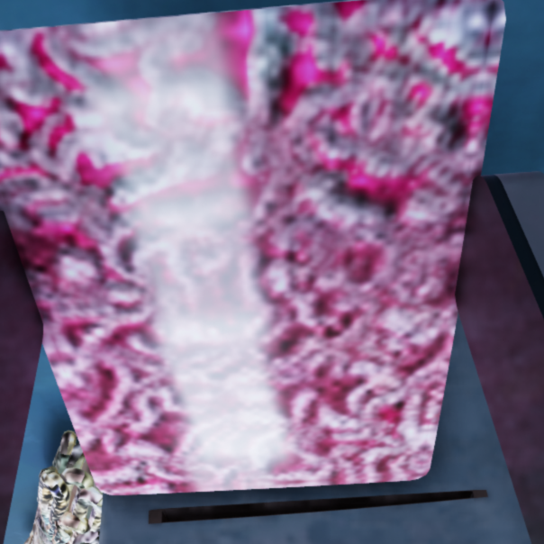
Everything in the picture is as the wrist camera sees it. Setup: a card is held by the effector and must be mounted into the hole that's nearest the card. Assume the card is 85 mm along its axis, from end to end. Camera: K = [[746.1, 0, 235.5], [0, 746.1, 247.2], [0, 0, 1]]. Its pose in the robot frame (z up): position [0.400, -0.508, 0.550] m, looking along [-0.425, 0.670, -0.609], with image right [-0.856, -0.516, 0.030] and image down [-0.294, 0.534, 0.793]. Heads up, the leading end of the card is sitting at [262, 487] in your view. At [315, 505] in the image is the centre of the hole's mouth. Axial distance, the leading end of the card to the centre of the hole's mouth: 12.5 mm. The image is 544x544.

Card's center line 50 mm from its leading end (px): [243, 275]
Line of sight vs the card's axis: 31°
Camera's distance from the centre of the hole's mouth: 14.7 cm
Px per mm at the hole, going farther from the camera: 5.5
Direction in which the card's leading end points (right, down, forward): [0.07, 0.75, 0.65]
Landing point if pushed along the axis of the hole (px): [267, 511]
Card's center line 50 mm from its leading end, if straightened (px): [234, 340]
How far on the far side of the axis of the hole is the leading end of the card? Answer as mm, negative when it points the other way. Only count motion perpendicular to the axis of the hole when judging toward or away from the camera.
-0.1
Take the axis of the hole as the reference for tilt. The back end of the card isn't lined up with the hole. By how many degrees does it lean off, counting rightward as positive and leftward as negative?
+2°
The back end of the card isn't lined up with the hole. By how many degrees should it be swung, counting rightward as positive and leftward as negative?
-2°
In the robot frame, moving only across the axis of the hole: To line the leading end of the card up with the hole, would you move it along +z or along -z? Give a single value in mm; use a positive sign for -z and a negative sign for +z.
0.4
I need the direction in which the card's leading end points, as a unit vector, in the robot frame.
[-0.56, 0.80, 0.20]
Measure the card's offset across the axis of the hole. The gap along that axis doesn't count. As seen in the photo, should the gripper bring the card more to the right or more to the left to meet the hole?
It should bring it more to the right.
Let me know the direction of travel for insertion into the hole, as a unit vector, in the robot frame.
[-0.60, 0.80, 0.00]
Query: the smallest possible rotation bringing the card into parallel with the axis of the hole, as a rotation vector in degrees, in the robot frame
[-9, -7, 2]
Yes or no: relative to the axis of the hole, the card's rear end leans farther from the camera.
Yes
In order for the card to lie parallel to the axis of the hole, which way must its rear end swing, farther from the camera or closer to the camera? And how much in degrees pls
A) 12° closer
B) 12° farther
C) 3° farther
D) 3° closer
A
